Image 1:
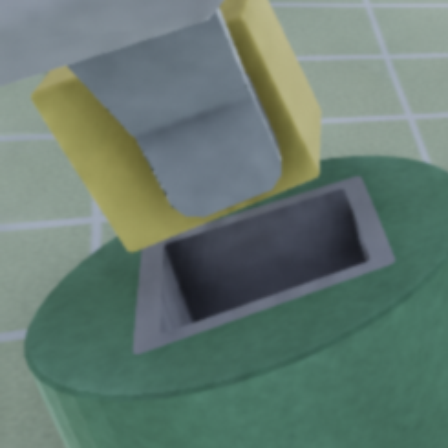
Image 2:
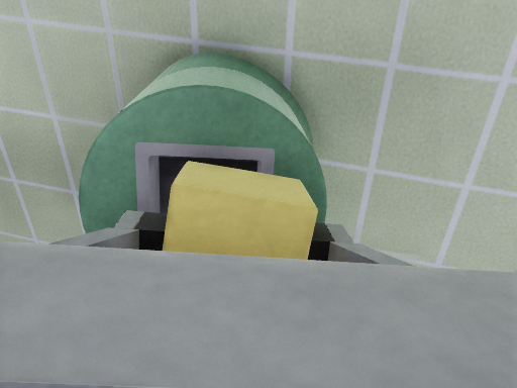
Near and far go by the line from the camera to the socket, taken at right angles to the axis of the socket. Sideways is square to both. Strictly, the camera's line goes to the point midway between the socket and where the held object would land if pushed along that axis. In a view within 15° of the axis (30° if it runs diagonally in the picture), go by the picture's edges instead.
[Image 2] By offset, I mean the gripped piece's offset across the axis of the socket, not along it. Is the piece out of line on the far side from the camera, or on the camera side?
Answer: On the camera side, 1.5 mm.
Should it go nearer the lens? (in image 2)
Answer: No
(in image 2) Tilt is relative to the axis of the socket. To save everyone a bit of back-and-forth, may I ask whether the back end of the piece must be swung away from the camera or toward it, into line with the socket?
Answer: Away
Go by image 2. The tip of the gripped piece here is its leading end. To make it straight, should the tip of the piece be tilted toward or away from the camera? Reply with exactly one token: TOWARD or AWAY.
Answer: TOWARD
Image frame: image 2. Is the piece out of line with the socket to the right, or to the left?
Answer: right
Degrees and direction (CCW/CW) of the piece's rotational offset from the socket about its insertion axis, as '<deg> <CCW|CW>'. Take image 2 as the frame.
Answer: 7 CW
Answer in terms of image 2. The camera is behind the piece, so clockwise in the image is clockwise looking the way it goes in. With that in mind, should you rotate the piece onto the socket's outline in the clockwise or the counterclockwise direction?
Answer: Rotate it in the counterclockwise direction.
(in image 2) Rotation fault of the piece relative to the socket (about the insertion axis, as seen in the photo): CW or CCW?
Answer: CW
